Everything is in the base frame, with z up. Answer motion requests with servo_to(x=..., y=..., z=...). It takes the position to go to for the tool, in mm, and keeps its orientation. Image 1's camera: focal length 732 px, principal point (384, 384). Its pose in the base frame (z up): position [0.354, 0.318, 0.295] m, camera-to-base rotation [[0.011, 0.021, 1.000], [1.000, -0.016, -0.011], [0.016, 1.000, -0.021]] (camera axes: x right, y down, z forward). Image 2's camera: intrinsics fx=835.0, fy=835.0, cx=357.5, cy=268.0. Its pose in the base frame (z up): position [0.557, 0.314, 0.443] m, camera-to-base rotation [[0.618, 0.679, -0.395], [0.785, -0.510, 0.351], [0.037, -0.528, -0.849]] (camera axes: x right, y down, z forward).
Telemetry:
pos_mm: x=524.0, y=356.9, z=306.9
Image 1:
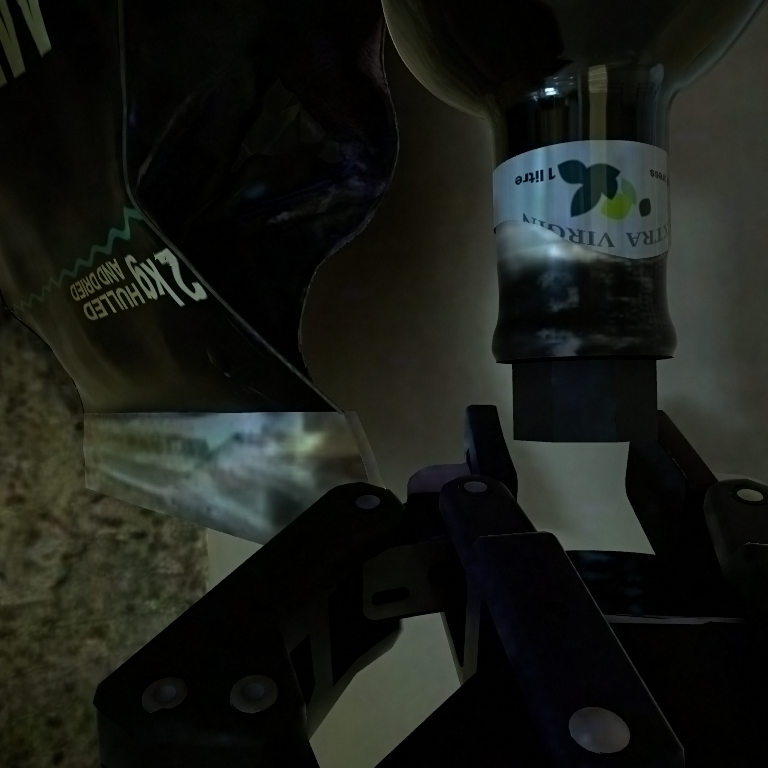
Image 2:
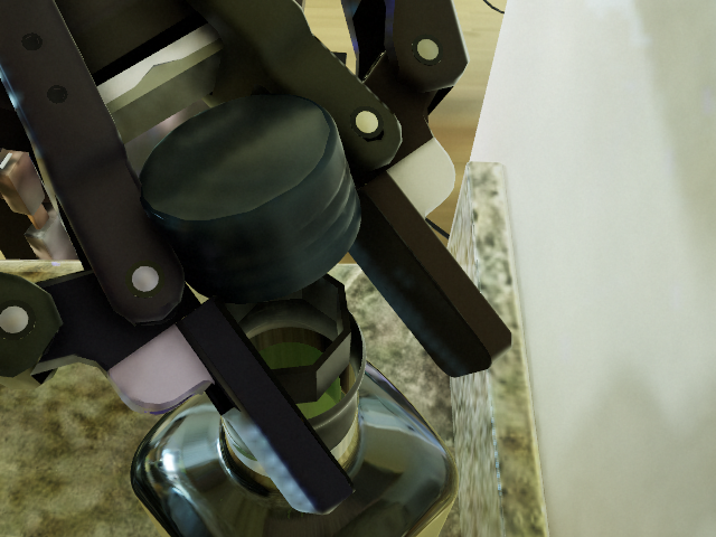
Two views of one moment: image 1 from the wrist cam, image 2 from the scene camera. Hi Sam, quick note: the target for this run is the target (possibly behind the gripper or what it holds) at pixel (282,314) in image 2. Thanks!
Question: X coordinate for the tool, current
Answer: 524.0 mm
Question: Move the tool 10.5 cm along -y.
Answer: servo_to(x=524.0, y=251.9, z=306.9)
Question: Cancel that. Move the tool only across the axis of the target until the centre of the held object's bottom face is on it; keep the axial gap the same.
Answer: servo_to(x=527.5, y=356.1, z=306.9)
